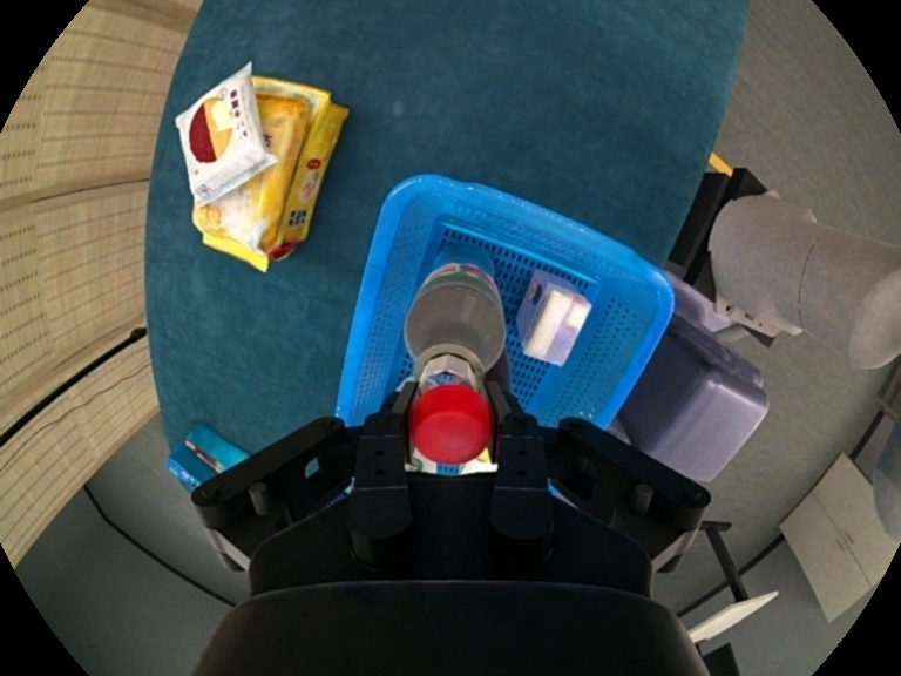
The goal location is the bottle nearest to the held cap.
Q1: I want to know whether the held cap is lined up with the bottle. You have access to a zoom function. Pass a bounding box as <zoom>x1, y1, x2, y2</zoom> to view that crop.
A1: <zoom>390, 360, 510, 480</zoom>
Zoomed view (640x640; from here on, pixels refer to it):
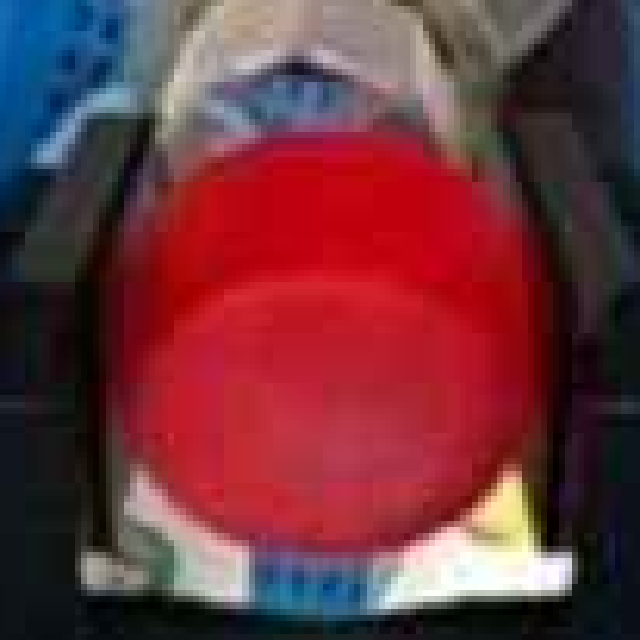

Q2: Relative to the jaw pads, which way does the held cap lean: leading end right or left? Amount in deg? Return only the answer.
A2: 0°

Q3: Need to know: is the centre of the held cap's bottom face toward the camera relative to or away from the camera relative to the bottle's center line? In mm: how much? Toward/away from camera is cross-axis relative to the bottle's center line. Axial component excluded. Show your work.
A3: Leading end at (326, 293), bottle at (299, 175)
Gap along the axis ≈ 11.1 mm
Pushed straight on, it lands at (335, 210)
Its miss has a component of 30.3 px away from the camera
Scale that way ≈ 10.09 px/mm
Offset = 30.3 / 10.09 = 3.0 mm
=> Away, 3.0 mm

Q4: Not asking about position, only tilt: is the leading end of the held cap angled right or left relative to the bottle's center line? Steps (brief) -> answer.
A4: Leading end at (326, 293)
10 mm back along its center line: (326, 378)
If it were straight, that would be at (316, 376)
The difference has a component of 9.6 px right
At about 13.76 px/mm, that's 9.6 / 13.76 = 0.7 mm
Its rear end leans asin(0.7 / 10) = 4° that way, so its leading end points left
=> Left

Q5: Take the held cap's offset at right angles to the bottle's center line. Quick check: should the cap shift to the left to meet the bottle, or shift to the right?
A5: It should shift to the left.

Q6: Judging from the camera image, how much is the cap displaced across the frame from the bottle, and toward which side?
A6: 3.3 mm toward the right
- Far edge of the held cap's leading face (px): (306, 438)
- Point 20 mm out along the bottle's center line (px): (276, 329)
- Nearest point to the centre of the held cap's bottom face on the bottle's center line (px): (287, 256)
